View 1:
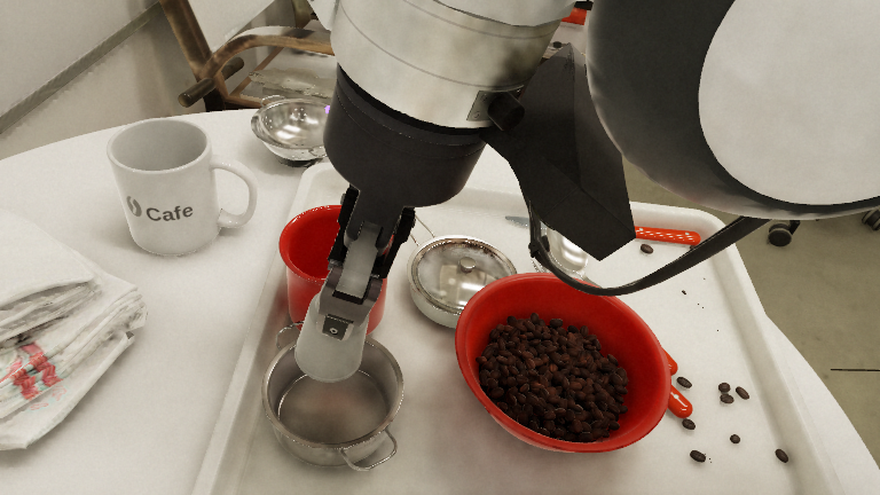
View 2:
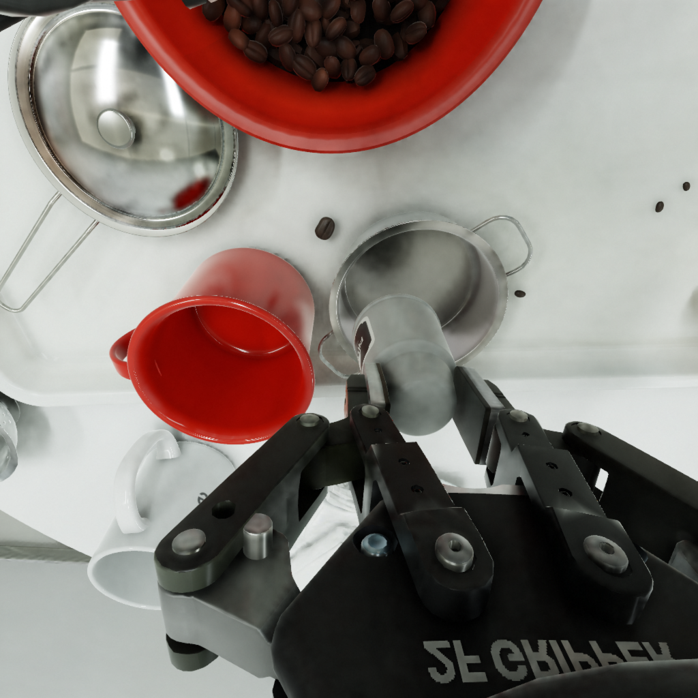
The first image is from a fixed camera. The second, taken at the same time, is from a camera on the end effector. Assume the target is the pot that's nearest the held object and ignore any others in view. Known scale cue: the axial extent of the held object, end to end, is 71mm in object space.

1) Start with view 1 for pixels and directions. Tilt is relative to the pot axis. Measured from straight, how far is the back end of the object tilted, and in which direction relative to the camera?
3°, toward the camera
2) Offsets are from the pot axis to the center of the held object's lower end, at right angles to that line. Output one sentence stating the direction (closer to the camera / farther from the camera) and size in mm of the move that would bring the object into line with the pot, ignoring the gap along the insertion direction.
Move it 14.1 mm closer to the camera.
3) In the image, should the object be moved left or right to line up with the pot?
Right
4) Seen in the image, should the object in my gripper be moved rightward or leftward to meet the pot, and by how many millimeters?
Rightward, 4.2 mm
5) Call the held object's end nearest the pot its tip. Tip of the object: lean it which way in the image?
Right
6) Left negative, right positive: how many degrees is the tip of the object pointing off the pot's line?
-8°
